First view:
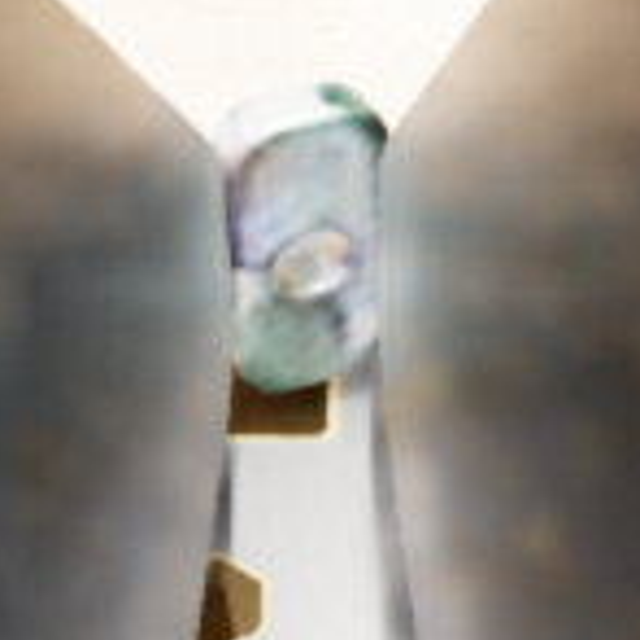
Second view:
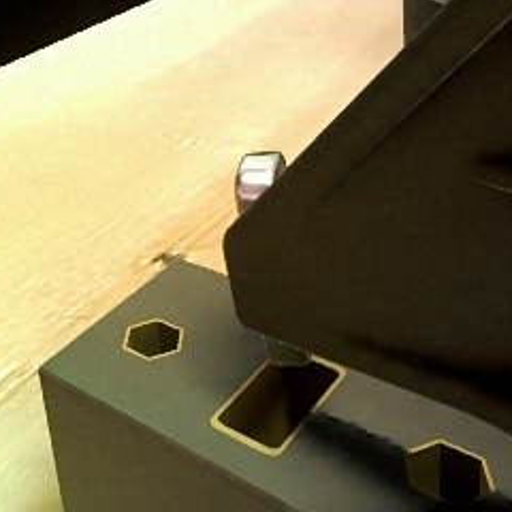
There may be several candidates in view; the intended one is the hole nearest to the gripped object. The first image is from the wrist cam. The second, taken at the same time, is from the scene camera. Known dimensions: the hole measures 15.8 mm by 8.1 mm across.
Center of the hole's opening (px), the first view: (232, 395)
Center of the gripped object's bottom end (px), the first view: (306, 367)
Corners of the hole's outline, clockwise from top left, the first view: (144, 354), (330, 357), (327, 437), (132, 433)
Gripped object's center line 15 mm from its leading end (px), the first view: (302, 222)
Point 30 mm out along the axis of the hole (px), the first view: (194, 123)
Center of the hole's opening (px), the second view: (279, 395)
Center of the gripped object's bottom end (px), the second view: (294, 349)
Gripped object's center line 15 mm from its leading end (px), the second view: (273, 241)
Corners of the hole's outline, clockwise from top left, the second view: (282, 348), (342, 372), (276, 452), (214, 420)
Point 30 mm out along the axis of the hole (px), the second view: (265, 171)
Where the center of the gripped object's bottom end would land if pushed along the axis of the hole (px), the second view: (295, 363)
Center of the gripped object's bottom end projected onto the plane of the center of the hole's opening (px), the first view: (308, 383)

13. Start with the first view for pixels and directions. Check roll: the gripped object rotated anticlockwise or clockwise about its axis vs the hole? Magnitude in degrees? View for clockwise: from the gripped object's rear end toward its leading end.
23.8° anticlockwise

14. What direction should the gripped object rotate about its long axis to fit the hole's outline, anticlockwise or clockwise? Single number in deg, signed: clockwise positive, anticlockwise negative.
23.8

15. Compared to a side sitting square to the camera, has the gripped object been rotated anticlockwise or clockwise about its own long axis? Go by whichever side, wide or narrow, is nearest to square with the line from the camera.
Anticlockwise

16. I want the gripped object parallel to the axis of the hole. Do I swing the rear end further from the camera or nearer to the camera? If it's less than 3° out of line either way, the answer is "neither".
Nearer

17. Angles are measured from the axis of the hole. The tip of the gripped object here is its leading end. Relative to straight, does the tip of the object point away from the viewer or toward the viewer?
toward

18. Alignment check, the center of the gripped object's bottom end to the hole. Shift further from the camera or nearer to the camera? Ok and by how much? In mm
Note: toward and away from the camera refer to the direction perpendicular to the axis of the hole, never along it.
0.4 mm nearer

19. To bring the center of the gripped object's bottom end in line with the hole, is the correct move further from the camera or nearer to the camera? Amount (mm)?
0.4 mm nearer

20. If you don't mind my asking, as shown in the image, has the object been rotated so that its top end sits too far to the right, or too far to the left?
Its top end sits 1.9° too far to the right.

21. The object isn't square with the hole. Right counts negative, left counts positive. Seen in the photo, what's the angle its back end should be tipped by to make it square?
1.9°
